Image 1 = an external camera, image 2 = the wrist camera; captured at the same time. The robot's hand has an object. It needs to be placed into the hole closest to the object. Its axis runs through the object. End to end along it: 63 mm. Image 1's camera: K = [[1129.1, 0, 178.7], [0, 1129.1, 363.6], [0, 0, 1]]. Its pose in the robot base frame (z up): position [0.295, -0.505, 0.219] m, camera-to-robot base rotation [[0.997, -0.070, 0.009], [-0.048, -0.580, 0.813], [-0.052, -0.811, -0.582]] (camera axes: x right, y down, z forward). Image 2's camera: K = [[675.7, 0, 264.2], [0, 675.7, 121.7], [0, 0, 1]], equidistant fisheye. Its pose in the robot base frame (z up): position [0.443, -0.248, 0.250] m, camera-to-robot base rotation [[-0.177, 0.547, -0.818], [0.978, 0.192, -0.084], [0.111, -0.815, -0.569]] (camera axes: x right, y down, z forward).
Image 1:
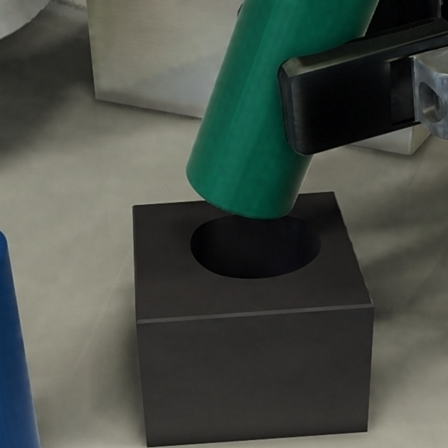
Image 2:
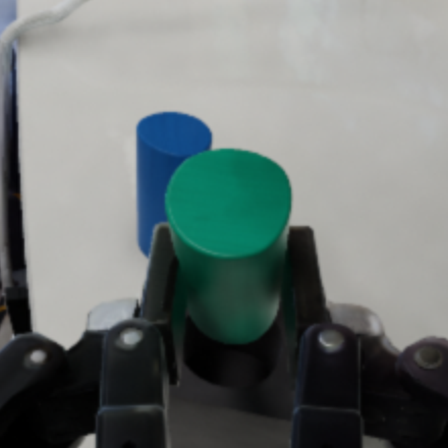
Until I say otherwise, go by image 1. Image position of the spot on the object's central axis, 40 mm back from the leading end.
[297, 31]

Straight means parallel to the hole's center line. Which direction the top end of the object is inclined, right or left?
It is inclined to the right.

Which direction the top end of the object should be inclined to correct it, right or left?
It should be inclined to the left.

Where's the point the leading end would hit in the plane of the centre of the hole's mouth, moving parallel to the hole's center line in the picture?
[239, 247]

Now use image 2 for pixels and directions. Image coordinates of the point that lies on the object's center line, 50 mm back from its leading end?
[230, 225]

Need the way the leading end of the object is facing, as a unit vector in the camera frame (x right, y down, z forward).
[-0.02, 0.58, 0.82]

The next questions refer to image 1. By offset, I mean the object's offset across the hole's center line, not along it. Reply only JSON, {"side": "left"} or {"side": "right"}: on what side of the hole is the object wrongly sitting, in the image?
{"side": "left"}

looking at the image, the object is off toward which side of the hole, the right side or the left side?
the left side

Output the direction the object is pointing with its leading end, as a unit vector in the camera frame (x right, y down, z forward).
[-0.30, 0.77, 0.56]

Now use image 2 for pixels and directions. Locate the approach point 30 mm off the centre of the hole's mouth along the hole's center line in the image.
[239, 279]

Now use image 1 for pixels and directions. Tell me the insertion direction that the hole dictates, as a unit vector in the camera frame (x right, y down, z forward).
[0.05, 0.81, 0.58]

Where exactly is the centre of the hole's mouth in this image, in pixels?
[254, 243]

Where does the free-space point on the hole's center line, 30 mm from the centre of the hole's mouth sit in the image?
[252, 130]

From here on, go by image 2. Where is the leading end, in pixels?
[233, 300]

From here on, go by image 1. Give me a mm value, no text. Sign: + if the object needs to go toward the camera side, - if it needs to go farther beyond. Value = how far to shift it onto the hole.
-2

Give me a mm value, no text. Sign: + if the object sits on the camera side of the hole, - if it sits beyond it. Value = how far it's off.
2

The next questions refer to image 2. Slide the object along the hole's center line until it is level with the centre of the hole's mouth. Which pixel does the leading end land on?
[229, 332]

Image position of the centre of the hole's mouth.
[231, 342]

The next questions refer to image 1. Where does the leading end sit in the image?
[237, 189]
